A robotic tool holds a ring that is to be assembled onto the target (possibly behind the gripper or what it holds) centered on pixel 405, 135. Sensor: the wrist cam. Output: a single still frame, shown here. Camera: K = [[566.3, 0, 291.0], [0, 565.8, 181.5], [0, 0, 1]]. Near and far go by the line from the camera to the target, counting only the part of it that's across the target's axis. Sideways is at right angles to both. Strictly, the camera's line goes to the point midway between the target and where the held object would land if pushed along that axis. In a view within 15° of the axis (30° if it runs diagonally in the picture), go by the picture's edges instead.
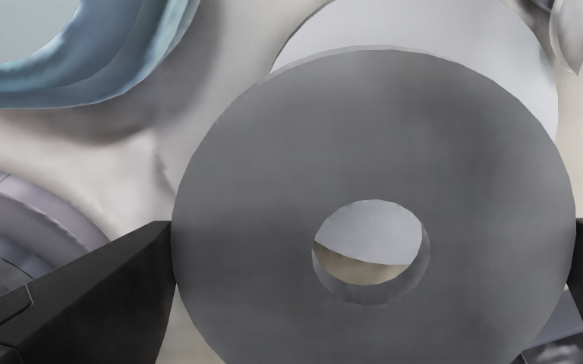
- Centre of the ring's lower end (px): (366, 236)
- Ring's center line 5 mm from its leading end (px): (369, 248)
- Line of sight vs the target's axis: 21°
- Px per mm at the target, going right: 4.1
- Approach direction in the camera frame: [0.01, -0.38, 0.92]
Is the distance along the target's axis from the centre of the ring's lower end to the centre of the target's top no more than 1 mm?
No
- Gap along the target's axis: 35.6 mm
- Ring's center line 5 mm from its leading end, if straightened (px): (369, 249)
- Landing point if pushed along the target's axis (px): (351, 170)
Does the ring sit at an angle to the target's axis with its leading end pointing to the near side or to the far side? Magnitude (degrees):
Far side, 3°
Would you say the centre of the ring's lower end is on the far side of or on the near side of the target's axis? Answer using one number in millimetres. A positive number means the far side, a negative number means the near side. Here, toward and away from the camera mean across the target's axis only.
+3.7
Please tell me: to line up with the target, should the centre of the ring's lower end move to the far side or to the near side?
Near side
